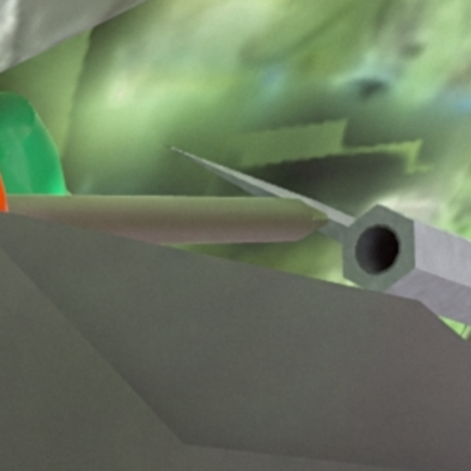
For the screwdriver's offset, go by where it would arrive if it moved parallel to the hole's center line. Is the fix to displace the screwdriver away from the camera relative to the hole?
No
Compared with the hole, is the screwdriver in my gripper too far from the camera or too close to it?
It's too far from the camera.
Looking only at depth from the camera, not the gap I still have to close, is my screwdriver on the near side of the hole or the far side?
It's on the far side.
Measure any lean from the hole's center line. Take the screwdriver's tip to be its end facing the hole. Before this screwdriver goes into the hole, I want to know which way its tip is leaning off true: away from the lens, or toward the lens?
Away from the lens
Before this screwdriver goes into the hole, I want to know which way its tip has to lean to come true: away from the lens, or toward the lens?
Toward the lens
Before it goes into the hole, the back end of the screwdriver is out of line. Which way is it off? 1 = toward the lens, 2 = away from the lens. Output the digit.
1
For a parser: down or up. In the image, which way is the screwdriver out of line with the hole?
up
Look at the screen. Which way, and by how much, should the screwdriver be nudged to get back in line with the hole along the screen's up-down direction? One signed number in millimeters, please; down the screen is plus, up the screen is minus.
+1.4 mm
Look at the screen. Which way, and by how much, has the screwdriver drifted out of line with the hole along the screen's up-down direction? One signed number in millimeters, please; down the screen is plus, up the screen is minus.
-1.4 mm
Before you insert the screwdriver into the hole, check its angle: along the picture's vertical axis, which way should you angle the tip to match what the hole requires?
Down
